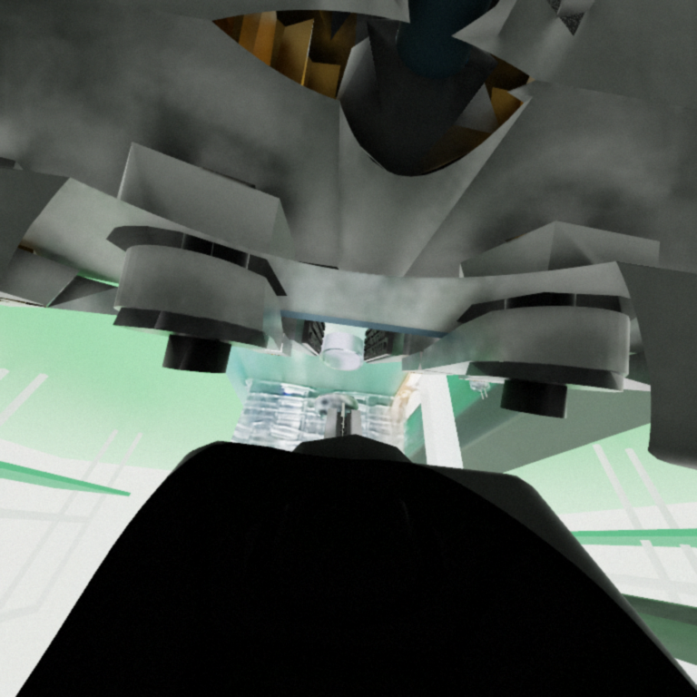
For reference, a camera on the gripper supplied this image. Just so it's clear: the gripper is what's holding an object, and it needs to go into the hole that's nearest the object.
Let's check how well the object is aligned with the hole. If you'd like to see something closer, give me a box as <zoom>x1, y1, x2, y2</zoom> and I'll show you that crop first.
<zoom>280, 350, 400, 470</zoom>
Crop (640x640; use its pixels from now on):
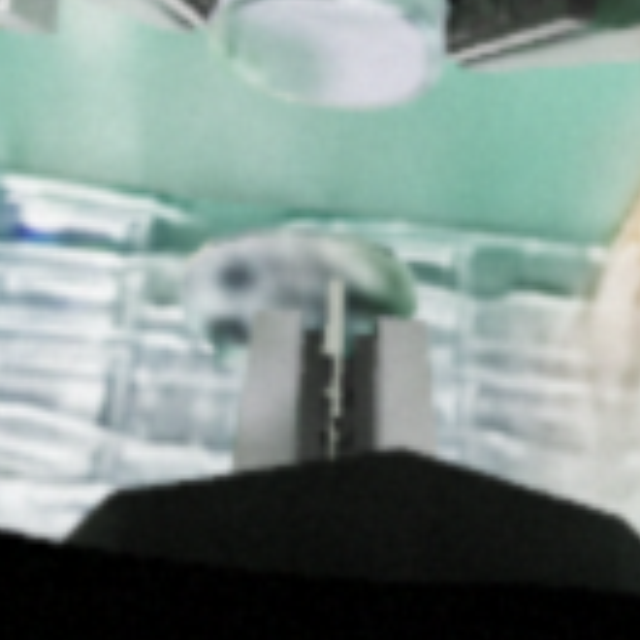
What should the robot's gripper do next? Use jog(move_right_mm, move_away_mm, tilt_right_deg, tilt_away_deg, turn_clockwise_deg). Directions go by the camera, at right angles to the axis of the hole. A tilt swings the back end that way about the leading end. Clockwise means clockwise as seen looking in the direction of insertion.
jog(-0.2, -2.0, -3, 15, 0)
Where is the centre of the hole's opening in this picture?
(326, 51)
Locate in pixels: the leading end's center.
(298, 294)
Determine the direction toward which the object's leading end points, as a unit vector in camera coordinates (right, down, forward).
[0.00, -0.62, 0.79]
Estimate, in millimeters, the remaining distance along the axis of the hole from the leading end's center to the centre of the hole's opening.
28.8 mm
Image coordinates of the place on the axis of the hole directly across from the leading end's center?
(297, 285)
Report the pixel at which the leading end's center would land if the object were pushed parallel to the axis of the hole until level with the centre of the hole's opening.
(327, 61)
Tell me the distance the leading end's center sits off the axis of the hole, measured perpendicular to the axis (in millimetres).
2.0 mm
